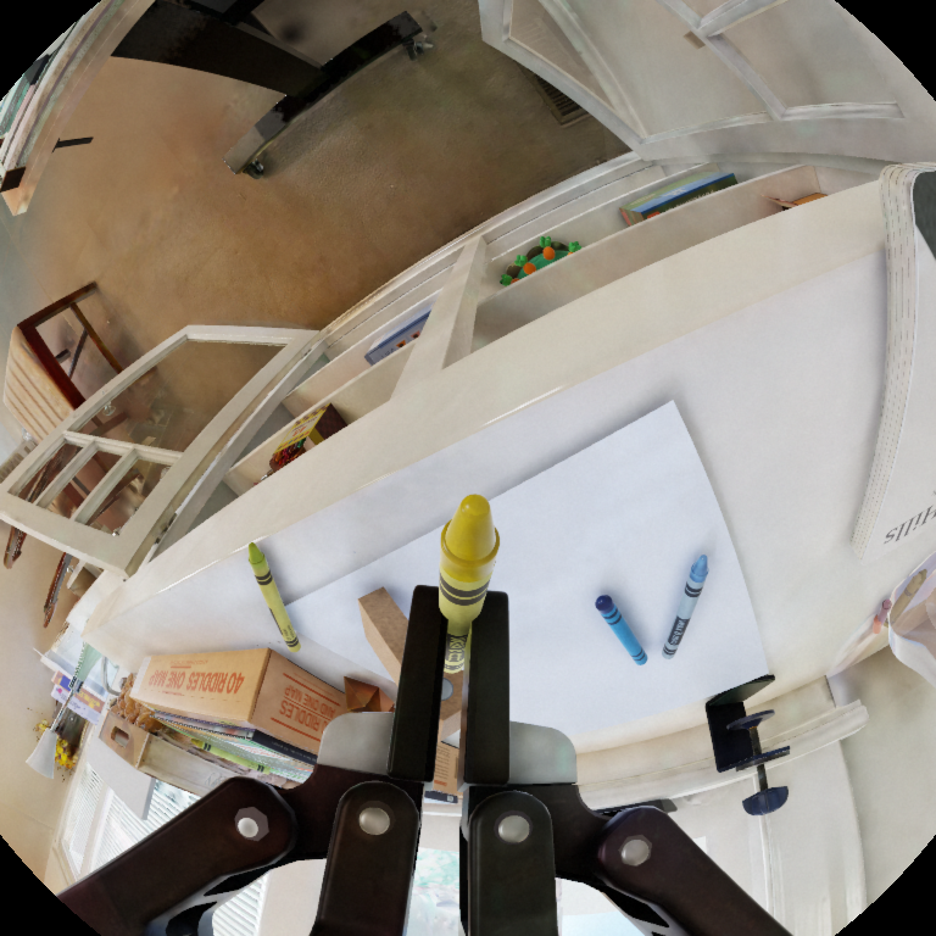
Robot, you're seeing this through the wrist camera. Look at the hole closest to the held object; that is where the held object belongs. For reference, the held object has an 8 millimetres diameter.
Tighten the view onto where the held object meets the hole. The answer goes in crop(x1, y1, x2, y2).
crop(380, 560, 540, 720)
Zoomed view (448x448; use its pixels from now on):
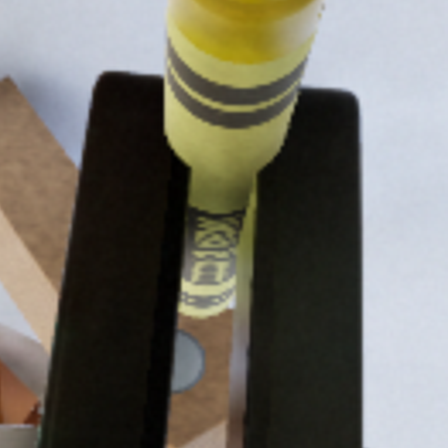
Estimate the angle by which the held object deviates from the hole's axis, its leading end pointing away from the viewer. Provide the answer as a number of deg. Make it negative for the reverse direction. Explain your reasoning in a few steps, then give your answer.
If it were straight, the held object would be seen about 24° from end-on
It's seen about 11° from end-on
Its back end leans 24 - 11 = 13° toward the viewer, so its leading end points away from the viewer
=> 13
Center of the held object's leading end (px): (200, 284)
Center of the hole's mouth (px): (168, 360)
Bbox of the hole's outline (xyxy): [134, 331, 201, 390]
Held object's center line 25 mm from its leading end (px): (208, 233)
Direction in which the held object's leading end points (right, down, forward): [-0.07, 0.62, 0.78]
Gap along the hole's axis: 27.7 mm
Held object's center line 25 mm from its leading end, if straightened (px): (217, 179)
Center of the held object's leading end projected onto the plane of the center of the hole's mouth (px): (186, 364)
